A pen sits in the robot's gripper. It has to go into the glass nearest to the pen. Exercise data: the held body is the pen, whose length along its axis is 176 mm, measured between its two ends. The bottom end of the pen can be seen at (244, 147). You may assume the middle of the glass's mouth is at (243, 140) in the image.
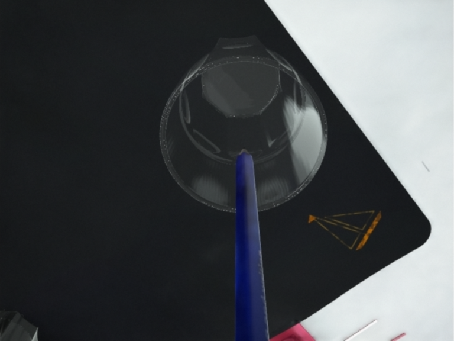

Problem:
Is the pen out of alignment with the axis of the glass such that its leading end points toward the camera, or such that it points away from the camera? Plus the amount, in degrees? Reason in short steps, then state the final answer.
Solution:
Leading end at (244, 147)
50 mm back along its center line: (245, 193)
If it were straight, that would be at (246, 199)
The difference has a component of 6.7 px toward the camera
At about 2.41 px/mm, that's 6.7 / 2.41 = 2.8 mm
Its tail end leans asin(2.8 / 50) = 3° that way, so its leading end points away from the camera
Answer: away, 3°
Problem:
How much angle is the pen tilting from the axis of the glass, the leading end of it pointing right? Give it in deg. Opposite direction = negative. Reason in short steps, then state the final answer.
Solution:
Leading end at (244, 147)
50 mm back along its center line: (245, 193)
If it were straight, that would be at (246, 199)
The difference has a component of 0.4 px left
At about 2.74 px/mm, that's 0.4 / 2.74 = 0.1 mm
Its tail end leans asin(0.1 / 50) = 0° that way
Answer: 0
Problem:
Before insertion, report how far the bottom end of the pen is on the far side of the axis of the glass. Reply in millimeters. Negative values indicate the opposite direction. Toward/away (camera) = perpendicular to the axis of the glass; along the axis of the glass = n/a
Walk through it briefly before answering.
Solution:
Leading end at (244, 147), glass at (243, 140)
Gap along the axis ≈ 1.8 mm
Pushed straight in, it lands at (243, 146)
Its miss has a component of 5.8 px away from the camera
Scale that way ≈ 2.0 px/mm
Offset = 5.8 / 2.0 = 2.9 mm
Answer: +2.9
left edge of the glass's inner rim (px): (164, 144)
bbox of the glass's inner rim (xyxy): [165, 61, 322, 208]
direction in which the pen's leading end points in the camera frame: [0.02, -0.37, 0.93]
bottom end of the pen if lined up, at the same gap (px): (243, 142)
